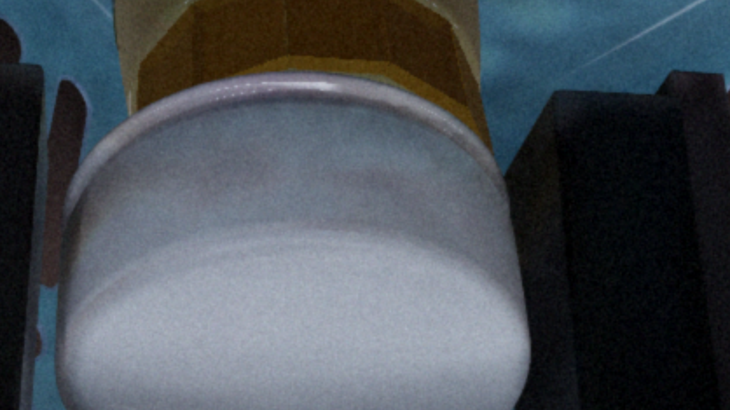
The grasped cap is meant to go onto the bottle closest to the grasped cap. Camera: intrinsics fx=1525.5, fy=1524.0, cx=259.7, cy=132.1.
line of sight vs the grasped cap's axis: 50.0°
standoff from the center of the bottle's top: 3 mm
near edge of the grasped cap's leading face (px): (271, 67)
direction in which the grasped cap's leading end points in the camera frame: [-0.03, -0.72, 0.69]
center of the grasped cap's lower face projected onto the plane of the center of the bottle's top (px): (283, 201)
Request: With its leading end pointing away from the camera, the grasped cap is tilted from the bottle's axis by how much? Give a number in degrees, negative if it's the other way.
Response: -5.8
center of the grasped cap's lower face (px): (285, 226)
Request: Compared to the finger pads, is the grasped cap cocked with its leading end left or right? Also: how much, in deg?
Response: 0.1° right
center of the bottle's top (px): (312, 199)
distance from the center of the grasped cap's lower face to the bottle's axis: 3 mm
